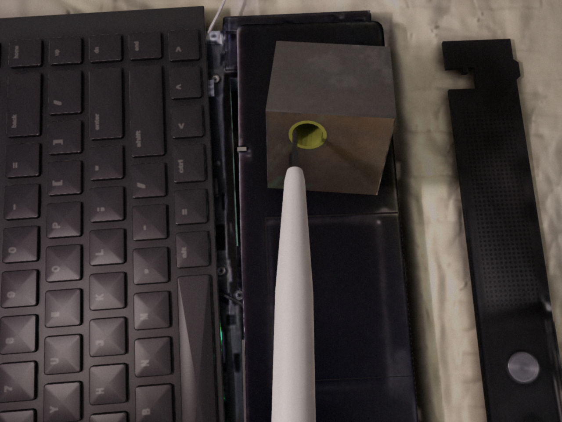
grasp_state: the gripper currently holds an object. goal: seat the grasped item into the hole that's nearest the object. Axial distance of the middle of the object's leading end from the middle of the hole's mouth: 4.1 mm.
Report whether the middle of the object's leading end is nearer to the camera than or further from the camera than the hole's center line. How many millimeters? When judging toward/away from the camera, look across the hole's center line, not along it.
6 mm nearer

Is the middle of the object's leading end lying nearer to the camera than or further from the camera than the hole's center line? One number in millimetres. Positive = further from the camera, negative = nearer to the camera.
-6

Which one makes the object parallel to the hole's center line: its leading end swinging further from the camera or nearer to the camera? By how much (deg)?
3 degrees further

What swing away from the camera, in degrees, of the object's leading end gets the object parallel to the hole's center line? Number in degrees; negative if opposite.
3

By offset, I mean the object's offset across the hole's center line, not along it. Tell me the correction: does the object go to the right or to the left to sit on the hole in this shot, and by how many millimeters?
To the right, 5 millimeters

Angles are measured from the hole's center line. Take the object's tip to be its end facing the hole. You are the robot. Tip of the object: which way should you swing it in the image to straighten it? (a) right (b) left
a

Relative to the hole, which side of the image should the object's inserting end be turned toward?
Right
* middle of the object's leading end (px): (294, 129)
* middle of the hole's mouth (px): (307, 135)
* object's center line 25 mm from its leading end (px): (294, 185)
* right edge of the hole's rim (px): (323, 136)
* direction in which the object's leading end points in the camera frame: [0.02, -0.81, 0.58]
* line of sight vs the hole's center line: 43 degrees
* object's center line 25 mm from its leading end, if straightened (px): (289, 183)
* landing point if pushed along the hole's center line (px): (295, 121)
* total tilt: 5 degrees
